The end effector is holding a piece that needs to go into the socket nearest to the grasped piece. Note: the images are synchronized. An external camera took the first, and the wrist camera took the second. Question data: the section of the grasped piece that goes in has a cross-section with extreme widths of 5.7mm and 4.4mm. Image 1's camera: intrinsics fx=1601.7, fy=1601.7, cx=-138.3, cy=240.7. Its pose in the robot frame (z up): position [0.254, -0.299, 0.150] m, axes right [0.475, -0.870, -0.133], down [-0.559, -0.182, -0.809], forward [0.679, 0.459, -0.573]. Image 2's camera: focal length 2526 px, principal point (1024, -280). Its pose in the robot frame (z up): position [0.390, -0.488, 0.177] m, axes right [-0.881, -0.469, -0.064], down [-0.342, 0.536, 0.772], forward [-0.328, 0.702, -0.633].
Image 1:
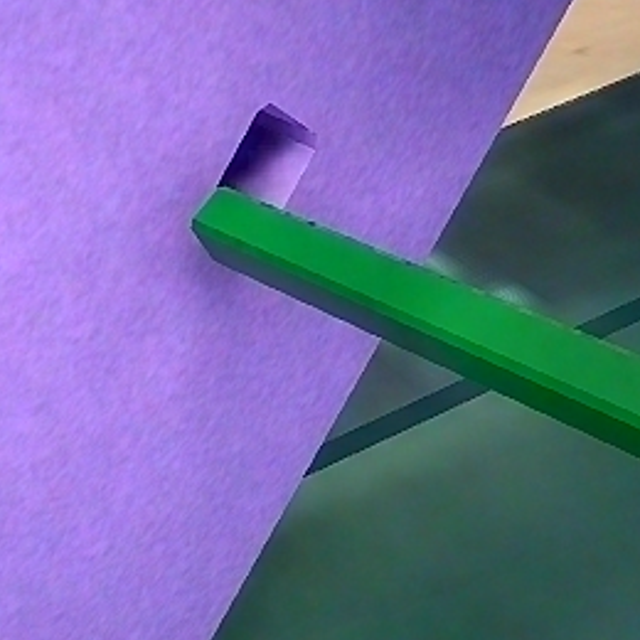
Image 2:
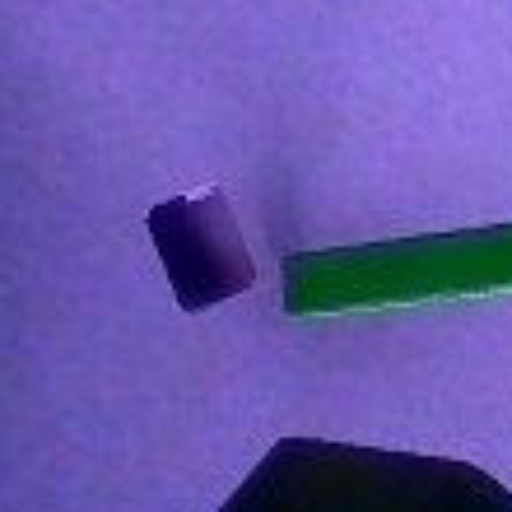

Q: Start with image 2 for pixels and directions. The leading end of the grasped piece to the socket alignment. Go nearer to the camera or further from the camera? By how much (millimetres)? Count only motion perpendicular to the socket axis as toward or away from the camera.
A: Nearer, 6.6 mm
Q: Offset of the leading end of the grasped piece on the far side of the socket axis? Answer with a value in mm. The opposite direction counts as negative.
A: 6.6
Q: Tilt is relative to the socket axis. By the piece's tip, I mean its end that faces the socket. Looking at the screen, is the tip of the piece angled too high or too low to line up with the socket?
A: Too high
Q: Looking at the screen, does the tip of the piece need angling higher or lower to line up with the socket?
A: Lower
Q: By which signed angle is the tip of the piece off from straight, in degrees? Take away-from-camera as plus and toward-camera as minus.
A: +2°
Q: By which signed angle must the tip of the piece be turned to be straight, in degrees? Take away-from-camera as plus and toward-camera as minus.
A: -2°
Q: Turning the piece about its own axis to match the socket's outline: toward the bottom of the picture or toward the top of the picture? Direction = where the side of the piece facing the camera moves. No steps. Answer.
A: Down
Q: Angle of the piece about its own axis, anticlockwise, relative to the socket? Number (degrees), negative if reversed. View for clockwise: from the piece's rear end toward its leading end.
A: -19
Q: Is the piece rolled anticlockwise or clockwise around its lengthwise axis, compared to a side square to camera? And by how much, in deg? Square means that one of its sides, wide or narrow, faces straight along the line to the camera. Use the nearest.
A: Clockwise, 4°
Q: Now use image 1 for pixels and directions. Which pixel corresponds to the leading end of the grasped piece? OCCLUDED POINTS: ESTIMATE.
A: (218, 223)
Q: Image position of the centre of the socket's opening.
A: (267, 167)
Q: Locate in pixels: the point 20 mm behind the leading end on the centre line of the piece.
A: (419, 311)
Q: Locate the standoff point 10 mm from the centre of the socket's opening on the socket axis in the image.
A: (365, 213)
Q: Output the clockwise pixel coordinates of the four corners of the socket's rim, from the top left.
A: (264, 98), (322, 138), (270, 231), (210, 197)
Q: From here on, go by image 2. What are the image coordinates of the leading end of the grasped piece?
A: (300, 285)
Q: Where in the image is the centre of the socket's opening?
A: (202, 247)
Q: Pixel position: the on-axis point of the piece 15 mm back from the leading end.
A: (411, 270)
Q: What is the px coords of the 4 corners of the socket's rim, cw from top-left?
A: (141, 211), (218, 178), (260, 282), (185, 320)
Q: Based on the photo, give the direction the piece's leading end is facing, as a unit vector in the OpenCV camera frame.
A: [-0.81, 0.21, 0.54]
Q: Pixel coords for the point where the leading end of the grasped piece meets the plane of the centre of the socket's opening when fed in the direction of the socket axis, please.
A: (280, 293)
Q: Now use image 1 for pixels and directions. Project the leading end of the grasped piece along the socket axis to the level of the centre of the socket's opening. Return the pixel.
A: (190, 209)
